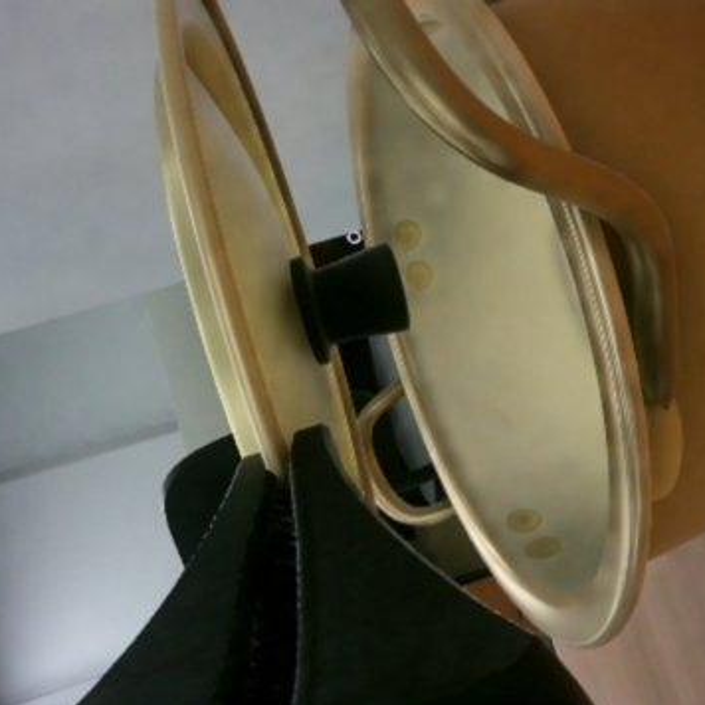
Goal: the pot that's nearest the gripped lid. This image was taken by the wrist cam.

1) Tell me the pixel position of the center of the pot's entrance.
[446, 318]

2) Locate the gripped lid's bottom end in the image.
[404, 282]

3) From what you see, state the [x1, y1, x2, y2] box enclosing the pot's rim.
[353, 2, 605, 615]

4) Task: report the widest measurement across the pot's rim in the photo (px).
632

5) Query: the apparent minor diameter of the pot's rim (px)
187

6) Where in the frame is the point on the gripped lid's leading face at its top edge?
[392, 239]

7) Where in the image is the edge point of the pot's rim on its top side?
[364, 25]

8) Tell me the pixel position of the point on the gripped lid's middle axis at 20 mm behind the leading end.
[327, 303]

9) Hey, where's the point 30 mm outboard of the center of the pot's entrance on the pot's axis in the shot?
[333, 351]

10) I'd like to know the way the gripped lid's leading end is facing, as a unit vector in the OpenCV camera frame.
[0.96, -0.27, -0.03]

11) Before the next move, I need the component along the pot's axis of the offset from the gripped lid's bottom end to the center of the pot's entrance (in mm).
8.3

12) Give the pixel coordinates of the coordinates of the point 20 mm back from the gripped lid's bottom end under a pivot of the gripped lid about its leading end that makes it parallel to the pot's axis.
[327, 303]

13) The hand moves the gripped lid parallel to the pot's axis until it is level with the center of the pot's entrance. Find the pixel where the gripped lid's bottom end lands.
[435, 273]

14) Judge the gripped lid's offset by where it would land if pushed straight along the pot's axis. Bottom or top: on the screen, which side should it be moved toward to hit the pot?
bottom

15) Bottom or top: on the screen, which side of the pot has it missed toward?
top

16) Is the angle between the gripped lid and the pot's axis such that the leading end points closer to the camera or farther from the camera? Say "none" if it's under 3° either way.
Closer

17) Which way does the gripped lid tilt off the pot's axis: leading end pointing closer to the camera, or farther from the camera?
Closer

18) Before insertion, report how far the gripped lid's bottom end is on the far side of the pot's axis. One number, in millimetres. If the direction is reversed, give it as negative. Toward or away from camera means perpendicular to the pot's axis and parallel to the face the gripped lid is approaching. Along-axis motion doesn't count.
-1.2
